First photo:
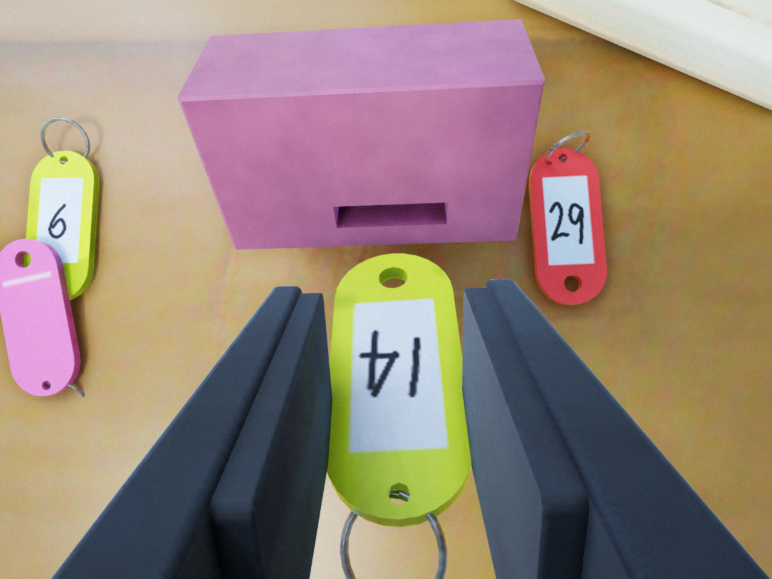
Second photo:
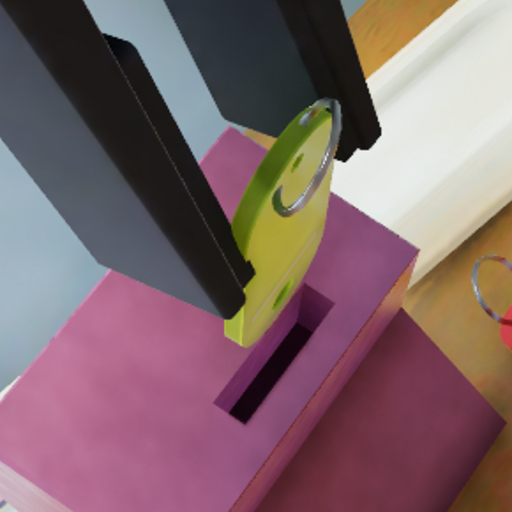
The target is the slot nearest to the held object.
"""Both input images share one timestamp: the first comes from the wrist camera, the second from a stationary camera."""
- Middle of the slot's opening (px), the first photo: (390, 215)
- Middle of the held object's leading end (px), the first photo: (392, 259)
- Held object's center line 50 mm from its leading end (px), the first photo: (400, 527)
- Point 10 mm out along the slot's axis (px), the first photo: (390, 247)
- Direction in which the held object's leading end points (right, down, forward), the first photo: [-0.01, -0.73, 0.69]
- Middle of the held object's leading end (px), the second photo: (272, 307)
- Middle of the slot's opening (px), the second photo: (275, 352)
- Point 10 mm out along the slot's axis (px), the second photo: (278, 329)
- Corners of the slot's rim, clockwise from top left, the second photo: (304, 282), (335, 303), (245, 425), (212, 403)
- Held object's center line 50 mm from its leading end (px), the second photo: (288, 141)
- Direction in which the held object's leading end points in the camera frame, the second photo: [-0.14, 0.45, 0.88]
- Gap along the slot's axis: 15.1 mm
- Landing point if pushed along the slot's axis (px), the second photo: (267, 342)
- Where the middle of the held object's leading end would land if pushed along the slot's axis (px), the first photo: (393, 208)
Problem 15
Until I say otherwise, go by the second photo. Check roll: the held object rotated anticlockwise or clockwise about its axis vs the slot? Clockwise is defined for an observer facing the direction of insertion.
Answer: Anticlockwise
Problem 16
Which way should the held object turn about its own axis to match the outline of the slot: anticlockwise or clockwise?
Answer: Clockwise
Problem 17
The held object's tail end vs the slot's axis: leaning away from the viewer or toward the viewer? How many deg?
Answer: Away, 2°
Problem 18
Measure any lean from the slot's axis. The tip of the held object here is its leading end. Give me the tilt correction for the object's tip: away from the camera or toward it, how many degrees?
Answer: Away from the camera, 2°
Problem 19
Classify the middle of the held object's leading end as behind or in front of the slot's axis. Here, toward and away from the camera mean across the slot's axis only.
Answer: Behind
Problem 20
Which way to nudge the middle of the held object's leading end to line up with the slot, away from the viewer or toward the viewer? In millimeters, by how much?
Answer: Toward, 1.4 mm
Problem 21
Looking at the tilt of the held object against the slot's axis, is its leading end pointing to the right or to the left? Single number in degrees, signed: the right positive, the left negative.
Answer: 1
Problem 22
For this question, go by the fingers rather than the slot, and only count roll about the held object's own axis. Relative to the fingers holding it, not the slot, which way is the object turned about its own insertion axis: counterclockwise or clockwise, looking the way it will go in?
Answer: Counterclockwise
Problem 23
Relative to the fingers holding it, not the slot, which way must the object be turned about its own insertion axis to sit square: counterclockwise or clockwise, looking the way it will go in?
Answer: Clockwise
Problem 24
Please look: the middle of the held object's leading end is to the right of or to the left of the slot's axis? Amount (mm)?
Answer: Left, 1.4 mm
